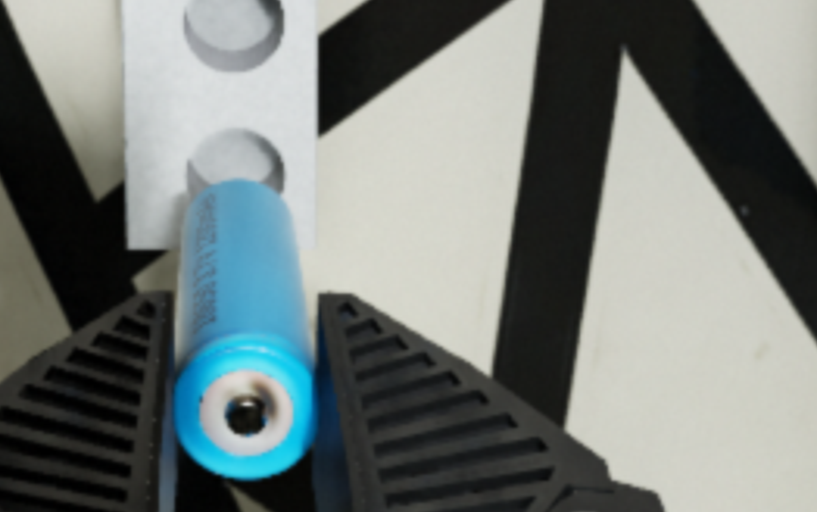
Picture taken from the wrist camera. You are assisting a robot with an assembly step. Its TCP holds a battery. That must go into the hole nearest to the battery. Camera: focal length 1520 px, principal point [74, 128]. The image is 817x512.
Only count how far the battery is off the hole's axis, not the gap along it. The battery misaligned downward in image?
No
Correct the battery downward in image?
Yes
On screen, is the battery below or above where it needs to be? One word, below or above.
above
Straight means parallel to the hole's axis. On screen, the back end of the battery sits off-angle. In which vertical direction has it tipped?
Down
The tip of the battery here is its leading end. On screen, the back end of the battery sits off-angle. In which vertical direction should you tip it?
Up
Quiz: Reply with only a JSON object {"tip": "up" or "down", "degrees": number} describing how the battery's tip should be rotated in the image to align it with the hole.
{"tip": "down", "degrees": 3}
